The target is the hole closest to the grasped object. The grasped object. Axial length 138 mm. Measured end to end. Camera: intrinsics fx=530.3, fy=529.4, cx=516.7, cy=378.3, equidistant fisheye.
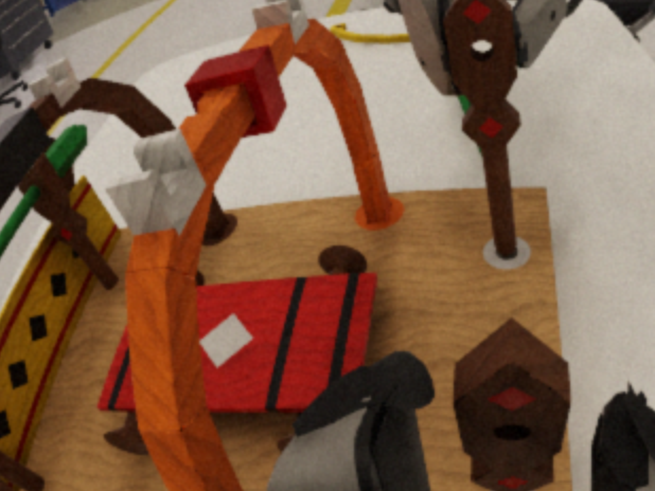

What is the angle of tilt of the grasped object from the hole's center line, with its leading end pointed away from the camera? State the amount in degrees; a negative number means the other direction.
-2
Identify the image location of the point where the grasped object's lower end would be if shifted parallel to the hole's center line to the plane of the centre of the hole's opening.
[506, 252]
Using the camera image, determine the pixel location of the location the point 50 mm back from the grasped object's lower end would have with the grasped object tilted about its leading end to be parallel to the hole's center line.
[505, 170]
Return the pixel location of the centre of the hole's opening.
[506, 251]
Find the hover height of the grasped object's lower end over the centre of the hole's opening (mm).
1.8 mm
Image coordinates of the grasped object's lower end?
[506, 249]
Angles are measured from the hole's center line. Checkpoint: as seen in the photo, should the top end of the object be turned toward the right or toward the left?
right
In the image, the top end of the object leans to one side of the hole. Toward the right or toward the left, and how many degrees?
Toward the left, 4°
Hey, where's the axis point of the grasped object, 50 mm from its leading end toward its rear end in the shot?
[496, 168]
